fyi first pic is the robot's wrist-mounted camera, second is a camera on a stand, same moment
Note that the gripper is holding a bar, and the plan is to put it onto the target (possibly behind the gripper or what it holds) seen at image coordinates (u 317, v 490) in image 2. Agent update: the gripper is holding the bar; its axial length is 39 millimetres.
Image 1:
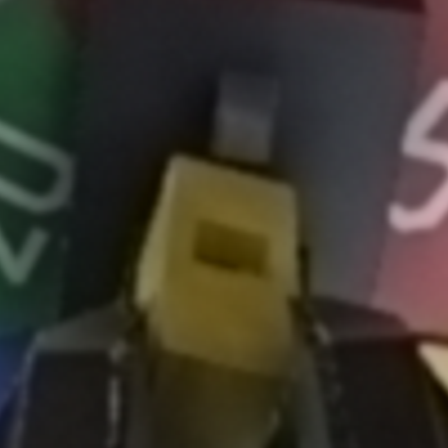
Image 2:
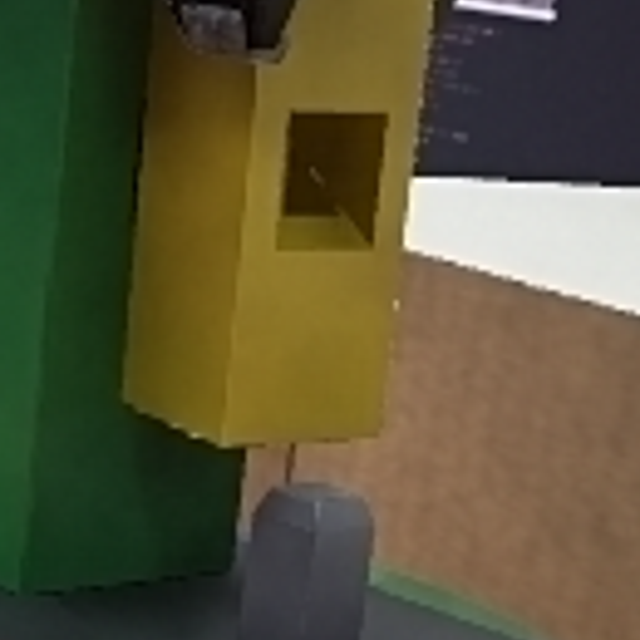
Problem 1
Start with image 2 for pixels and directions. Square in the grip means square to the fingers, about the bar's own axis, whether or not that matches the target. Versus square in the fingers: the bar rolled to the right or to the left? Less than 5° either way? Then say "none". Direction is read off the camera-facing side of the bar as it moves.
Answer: left

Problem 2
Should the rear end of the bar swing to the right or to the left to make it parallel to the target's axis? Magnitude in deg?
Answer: right, 1°

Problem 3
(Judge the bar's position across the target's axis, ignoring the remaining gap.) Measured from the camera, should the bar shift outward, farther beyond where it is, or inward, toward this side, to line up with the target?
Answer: Inward

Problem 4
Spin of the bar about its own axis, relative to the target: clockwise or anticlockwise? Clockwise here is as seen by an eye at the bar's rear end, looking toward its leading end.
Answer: clockwise

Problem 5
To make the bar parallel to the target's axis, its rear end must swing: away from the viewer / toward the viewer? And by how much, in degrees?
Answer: away, 2°

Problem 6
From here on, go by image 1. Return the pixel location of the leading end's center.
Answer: [216, 222]

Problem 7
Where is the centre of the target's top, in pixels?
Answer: [242, 141]

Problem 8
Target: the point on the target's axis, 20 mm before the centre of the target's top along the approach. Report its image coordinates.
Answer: [234, 224]

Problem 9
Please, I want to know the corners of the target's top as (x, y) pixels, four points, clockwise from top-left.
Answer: [220, 114], [270, 121], [263, 166], [213, 160]

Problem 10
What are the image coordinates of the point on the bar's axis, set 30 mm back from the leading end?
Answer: [210, 364]

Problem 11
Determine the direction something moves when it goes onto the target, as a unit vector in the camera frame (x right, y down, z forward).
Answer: [0.12, -0.35, 0.93]

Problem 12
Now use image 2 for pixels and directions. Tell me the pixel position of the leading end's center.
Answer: [249, 421]

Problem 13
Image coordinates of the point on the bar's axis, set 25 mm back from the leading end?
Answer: [285, 67]

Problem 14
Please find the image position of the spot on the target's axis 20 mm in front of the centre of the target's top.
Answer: [355, 201]

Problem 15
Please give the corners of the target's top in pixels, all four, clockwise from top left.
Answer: [260, 483], [318, 478], [375, 497], [316, 502]

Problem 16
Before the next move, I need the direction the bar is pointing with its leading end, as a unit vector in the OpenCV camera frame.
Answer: [-0.07, 0.92, 0.38]

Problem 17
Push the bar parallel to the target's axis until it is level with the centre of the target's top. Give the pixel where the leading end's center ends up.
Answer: [244, 459]

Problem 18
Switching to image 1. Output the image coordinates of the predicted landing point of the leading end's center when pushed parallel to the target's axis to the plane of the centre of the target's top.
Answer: [217, 211]
